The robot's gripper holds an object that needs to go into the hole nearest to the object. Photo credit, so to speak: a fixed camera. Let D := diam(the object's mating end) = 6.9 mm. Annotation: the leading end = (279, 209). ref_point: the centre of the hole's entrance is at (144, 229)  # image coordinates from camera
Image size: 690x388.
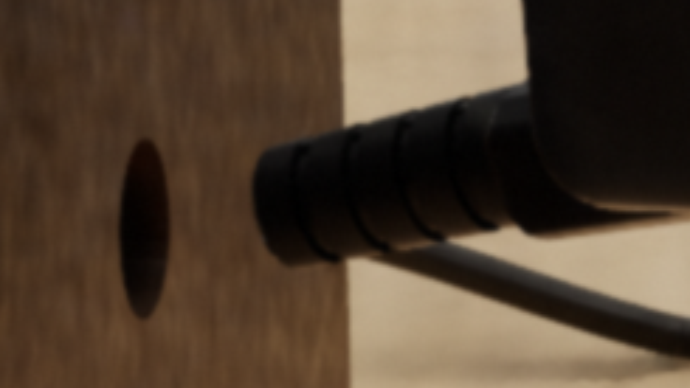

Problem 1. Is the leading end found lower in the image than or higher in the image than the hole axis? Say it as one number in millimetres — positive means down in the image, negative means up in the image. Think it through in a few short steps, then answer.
Leading end at (279, 209), hole at (144, 229)
Gap along the axis ≈ 7.6 mm
Pushed straight in, it lands at (131, 207)
Its miss has a component of 21.3 px up in the image
Scale that way ≈ 19.83 px/mm
Offset = 21.3 / 19.83 = 1.1 mm
So: -1.1

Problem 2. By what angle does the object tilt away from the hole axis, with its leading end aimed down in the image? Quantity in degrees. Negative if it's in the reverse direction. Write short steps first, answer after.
Leading end at (279, 209)
10 mm back along its center line: (453, 169)
If it were straight, that would be at (475, 212)
The difference has a component of 42.3 px up in the image
At about 20.21 px/mm, that's 42.3 / 20.21 = 2.1 mm
Its back end leans asin(2.1 / 10) = 12° that way, so its leading end points down in the image
So: 12

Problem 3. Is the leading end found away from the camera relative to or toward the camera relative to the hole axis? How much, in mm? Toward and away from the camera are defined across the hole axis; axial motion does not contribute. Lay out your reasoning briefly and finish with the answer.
Leading end at (279, 209), hole at (144, 229)
Gap along the axis ≈ 7.6 mm
Pushed straight in, it lands at (131, 207)
Its miss has a component of 13.0 px toward the camera
Scale that way ≈ 5.48 px/mm
Offset = 13.0 / 5.48 = 2.4 mm
So: Toward, 2.4 mm

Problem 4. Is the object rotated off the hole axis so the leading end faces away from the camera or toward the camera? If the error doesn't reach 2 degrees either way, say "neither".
Away
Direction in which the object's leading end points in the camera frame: [-0.81, 0.21, 0.55]
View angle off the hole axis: 74 degrees
